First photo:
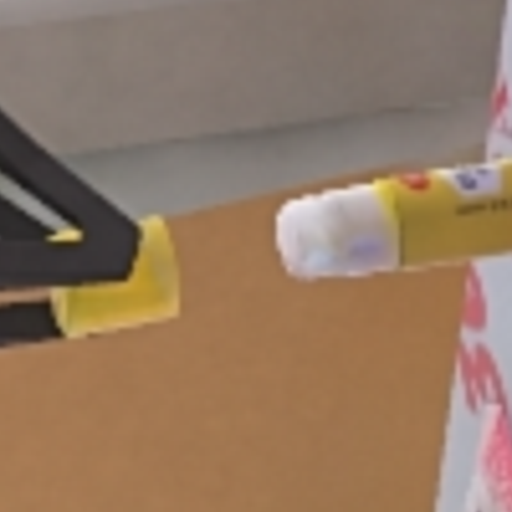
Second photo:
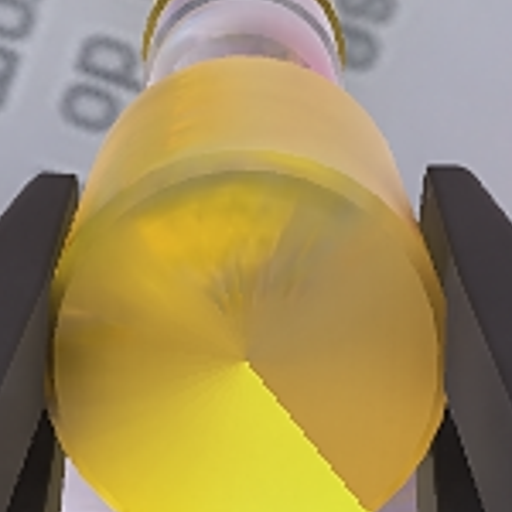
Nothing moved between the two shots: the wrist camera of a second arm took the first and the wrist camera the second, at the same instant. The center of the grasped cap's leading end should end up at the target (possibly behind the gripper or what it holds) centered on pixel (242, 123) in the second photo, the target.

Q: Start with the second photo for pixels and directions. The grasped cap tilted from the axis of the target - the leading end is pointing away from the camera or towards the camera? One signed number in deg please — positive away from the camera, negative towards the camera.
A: 1
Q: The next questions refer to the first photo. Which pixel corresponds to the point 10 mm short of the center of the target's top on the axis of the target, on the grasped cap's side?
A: (246, 247)
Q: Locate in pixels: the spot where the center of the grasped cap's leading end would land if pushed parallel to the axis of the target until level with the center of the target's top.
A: (284, 248)
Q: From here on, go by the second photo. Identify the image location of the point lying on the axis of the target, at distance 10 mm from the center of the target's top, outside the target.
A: (241, 151)
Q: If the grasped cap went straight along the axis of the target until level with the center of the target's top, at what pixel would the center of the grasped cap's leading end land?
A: (245, 108)
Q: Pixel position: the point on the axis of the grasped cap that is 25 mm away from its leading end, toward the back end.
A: (245, 335)
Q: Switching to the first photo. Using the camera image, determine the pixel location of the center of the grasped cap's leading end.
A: (165, 266)
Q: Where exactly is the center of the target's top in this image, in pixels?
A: (283, 242)
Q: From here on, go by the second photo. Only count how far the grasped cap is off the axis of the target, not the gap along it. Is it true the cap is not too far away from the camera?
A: Yes
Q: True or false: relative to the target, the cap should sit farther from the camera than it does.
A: True
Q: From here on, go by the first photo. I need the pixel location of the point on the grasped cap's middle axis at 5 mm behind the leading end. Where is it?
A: (147, 270)
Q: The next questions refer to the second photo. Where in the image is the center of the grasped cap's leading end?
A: (244, 214)
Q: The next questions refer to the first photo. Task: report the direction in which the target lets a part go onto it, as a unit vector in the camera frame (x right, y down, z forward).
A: [0.97, -0.11, 0.23]
